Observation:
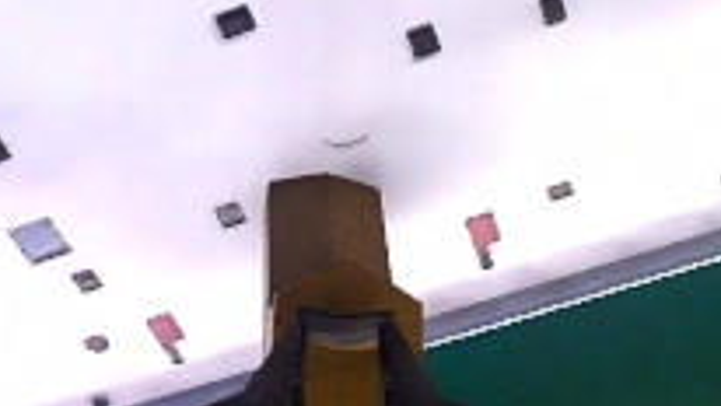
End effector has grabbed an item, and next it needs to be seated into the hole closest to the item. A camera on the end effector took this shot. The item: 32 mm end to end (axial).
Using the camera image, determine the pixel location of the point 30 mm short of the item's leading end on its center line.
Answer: (345, 315)

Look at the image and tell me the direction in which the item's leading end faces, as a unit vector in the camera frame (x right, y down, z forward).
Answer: [-0.03, 0.43, 0.90]

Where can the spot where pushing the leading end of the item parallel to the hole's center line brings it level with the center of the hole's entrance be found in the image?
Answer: (340, 344)

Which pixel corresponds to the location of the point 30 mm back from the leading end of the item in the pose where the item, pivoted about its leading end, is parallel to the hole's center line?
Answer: (365, 316)

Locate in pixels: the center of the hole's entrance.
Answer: (348, 343)

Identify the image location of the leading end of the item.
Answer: (342, 342)

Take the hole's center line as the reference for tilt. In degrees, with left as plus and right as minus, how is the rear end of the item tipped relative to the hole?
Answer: +6°
